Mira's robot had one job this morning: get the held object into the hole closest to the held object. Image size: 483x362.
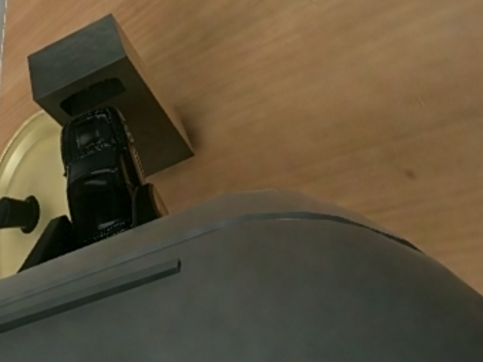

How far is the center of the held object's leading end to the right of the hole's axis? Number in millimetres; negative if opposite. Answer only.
-3.4
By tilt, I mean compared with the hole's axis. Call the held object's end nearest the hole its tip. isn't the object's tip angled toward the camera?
yes
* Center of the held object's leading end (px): (88, 114)
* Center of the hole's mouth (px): (92, 96)
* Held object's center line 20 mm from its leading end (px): (99, 158)
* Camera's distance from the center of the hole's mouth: 20.1 cm
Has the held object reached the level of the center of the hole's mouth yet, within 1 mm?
No
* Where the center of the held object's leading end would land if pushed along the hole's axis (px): (84, 98)
